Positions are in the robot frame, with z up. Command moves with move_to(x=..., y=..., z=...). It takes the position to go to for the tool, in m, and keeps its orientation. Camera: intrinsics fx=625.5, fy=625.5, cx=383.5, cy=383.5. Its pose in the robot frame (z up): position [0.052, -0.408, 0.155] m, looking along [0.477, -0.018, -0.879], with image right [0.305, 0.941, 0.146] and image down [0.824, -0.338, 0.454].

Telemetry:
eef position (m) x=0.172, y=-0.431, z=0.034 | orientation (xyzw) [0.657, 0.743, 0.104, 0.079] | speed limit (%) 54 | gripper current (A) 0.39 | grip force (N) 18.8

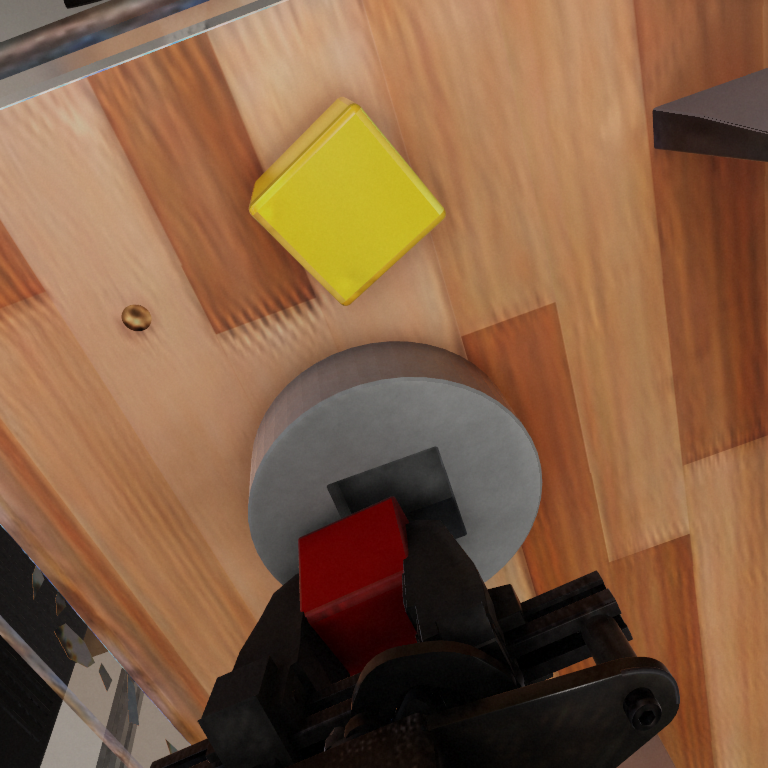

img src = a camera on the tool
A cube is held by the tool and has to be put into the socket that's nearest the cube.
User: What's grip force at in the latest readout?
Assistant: 18.8 N

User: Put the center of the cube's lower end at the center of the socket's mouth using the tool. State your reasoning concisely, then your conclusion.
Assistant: Now at x=0.172, y=-0.431, z=0.034
Move by x=-0.009, y=0.012, z=-0.001
x: 0.172 - 0.009 = 0.163
y: -0.431 + 0.012 = -0.419
z: 0.034 - 0.001 = 0.033
Answer: move_to(x=0.163, y=-0.419, z=0.033)
